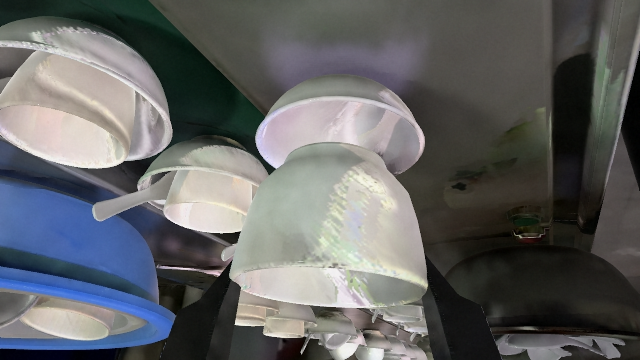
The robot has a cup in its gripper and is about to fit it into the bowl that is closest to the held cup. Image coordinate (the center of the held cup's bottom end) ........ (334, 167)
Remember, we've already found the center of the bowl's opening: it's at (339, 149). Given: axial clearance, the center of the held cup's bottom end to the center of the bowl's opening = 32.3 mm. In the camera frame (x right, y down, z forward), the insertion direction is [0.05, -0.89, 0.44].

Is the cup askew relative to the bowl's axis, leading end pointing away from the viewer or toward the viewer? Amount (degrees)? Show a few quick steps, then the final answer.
Leading end at (334, 167)
50 mm back along its center line: (327, 290)
If it were straight, that would be at (330, 290)
The difference has a component of 0.4 px away from the viewer
At about 0.59 px/mm, that's 0.4 / 0.59 = 0.7 mm
Its tail end leans asin(0.7 / 50) = 1° that way, so its leading end points toward the viewer
So: Toward, 1°

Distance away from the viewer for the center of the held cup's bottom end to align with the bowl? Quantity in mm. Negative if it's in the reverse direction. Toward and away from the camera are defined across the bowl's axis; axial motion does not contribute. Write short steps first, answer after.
Leading end at (334, 167), bowl at (339, 149)
Gap along the axis ≈ 32.3 mm
Pushed straight in, it lands at (337, 103)
Its miss has a component of 46.1 px toward the viewer
Scale that way ≈ 1.14 px/mm
Offset = 46.1 / 1.14 = 40.4 mm
So: +40.4
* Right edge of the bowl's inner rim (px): (418, 152)
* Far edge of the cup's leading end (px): (334, 188)
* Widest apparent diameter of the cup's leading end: 103 px
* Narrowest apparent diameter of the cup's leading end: 47 px
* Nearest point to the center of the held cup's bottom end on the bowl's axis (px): (337, 206)
